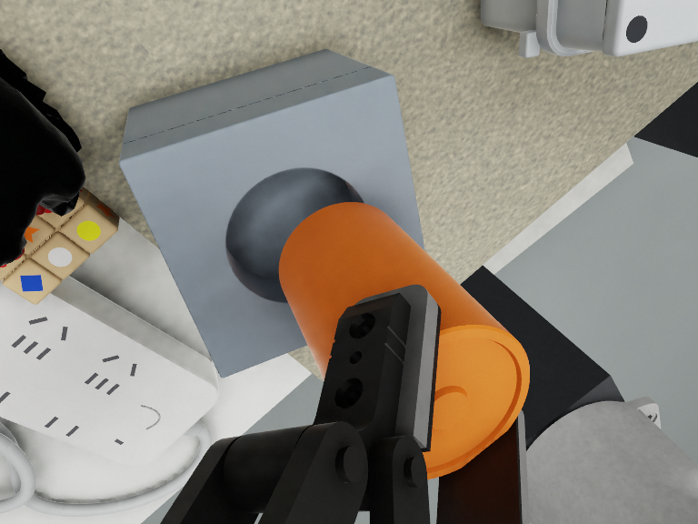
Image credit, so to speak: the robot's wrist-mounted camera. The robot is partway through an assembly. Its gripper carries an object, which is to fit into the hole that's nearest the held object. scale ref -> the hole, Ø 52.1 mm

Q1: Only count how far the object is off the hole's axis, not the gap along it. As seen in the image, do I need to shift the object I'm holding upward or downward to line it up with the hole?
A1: upward
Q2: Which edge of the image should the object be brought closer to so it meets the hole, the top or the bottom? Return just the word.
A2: top
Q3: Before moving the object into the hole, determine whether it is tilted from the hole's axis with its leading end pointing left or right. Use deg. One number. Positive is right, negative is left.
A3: -1
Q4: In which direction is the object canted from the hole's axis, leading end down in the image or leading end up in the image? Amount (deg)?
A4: 0°
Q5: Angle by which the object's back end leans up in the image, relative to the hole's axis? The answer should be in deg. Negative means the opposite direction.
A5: 0
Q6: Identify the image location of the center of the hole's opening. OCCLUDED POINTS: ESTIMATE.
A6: (300, 239)
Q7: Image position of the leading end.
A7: (342, 262)
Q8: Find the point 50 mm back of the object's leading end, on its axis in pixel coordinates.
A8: (396, 339)
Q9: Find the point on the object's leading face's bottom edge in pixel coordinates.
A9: (342, 317)
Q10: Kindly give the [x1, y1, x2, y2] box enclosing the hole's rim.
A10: [226, 168, 369, 302]
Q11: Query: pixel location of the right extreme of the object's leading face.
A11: (402, 253)
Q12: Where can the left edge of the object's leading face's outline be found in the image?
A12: (278, 273)
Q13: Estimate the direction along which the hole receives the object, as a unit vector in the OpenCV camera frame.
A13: [-0.31, -0.44, 0.84]
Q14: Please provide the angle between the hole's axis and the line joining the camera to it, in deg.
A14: 28°
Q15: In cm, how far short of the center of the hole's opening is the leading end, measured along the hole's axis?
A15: 0.25 cm
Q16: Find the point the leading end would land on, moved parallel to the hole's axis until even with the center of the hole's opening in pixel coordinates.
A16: (340, 259)
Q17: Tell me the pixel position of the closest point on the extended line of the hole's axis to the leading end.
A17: (302, 242)
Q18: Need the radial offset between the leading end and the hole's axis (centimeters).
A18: 1.82 cm
